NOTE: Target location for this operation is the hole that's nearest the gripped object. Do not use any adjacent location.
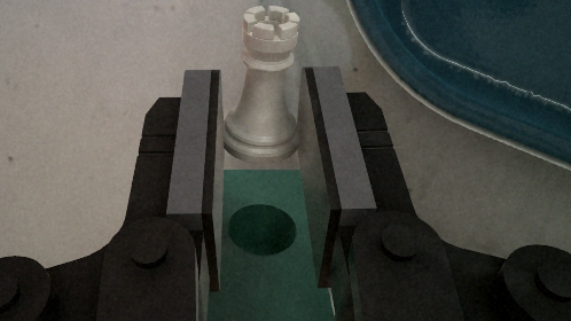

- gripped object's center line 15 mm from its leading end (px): [265, 81]
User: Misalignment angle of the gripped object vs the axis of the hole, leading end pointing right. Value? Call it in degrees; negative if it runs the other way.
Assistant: -1
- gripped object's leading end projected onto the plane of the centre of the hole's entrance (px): [250, 248]
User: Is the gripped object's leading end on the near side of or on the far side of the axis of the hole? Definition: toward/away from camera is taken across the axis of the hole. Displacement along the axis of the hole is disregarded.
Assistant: near side
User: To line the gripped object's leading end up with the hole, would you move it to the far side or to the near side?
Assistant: far side
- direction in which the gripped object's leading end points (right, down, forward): [-0.06, 0.78, 0.63]
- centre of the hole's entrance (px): [262, 228]
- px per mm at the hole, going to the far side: 2.7
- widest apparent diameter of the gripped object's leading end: 79 px
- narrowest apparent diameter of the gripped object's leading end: 48 px
